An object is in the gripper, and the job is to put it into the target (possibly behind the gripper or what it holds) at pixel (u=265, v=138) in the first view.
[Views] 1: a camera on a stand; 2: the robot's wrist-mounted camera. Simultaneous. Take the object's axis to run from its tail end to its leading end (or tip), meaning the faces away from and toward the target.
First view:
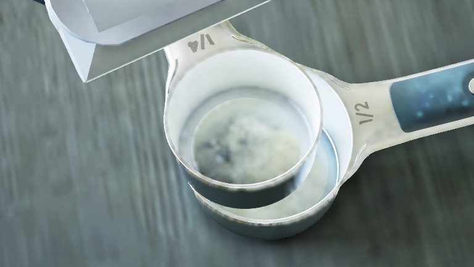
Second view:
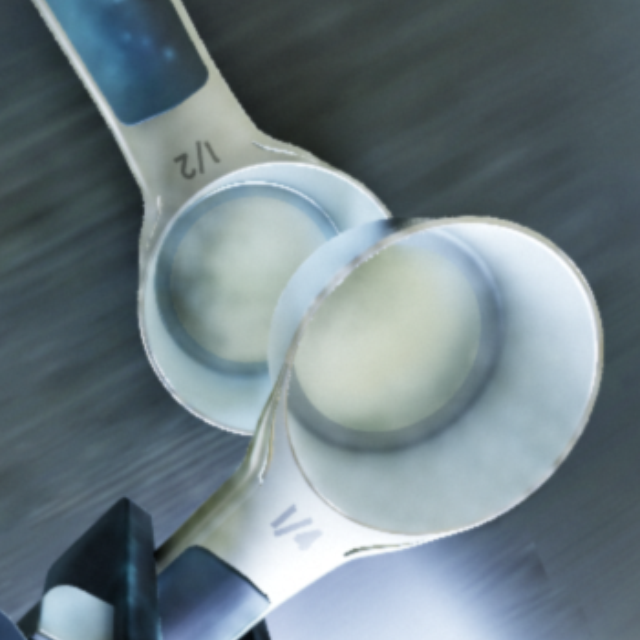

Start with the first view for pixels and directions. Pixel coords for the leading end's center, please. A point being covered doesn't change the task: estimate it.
(246, 147)
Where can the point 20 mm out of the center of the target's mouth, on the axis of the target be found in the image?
(264, 118)
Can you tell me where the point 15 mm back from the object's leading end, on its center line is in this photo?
(244, 128)
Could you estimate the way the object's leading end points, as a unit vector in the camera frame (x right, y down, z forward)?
[0.05, 0.46, 0.89]
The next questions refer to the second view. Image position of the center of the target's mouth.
(284, 305)
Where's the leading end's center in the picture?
(388, 341)
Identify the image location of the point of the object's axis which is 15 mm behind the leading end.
(419, 367)
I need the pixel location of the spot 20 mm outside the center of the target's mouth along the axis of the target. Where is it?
(309, 326)
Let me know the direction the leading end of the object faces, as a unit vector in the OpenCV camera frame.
[-0.17, -0.27, 0.95]
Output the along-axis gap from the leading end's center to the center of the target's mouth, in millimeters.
26 mm
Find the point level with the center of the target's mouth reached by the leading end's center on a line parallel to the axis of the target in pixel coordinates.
(342, 313)
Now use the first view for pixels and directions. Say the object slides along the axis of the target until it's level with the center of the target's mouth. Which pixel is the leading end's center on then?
(247, 171)
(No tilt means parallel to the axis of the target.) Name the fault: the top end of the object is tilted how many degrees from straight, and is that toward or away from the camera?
4 degrees away from the camera
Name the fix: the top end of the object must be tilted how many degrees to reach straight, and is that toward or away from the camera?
4 degrees toward the camera
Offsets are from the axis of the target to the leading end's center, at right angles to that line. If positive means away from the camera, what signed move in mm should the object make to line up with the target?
+14 mm
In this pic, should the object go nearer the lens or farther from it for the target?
Farther
